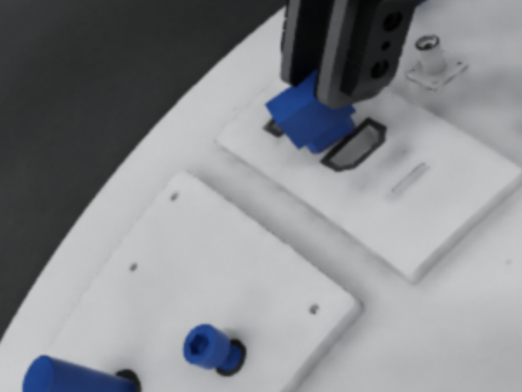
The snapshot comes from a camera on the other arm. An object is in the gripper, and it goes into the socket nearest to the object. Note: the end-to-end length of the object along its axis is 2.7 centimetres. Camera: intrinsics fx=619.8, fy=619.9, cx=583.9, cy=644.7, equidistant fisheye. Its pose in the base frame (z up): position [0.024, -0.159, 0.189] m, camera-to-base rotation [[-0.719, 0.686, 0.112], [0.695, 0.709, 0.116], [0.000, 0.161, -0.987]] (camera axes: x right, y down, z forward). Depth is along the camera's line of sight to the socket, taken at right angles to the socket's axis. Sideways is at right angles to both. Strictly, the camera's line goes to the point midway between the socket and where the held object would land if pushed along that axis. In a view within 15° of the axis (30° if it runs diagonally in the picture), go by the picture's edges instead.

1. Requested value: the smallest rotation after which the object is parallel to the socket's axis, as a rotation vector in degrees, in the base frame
[1, -2, 0]

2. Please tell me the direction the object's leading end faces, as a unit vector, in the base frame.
[-0.03, -0.02, -1.00]

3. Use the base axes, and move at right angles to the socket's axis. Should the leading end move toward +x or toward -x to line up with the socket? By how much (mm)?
-x, 4.0 mm

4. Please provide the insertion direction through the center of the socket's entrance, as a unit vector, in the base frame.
[0.00, 0.00, -1.00]

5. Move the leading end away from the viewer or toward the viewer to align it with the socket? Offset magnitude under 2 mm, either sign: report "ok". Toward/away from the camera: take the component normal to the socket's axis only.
Toward

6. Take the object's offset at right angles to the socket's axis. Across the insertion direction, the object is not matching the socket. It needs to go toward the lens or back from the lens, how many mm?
Toward the lens, 3.5 mm.

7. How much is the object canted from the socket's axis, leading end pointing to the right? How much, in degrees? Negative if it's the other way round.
1.6

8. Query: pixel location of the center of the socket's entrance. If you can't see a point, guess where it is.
(356, 146)

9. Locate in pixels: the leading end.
(331, 136)

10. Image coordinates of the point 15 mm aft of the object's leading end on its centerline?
(314, 113)

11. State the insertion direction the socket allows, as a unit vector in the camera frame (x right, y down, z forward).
[0.00, -0.16, 0.99]

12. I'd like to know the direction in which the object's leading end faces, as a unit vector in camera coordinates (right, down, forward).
[0.01, -0.20, 0.98]

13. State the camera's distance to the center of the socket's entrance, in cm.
23.4 cm

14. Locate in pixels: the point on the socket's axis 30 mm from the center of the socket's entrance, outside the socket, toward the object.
(325, 96)

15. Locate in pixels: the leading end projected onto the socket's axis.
(348, 134)

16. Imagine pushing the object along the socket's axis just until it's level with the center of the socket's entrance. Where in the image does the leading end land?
(339, 148)

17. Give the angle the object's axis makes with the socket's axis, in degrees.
2.4°
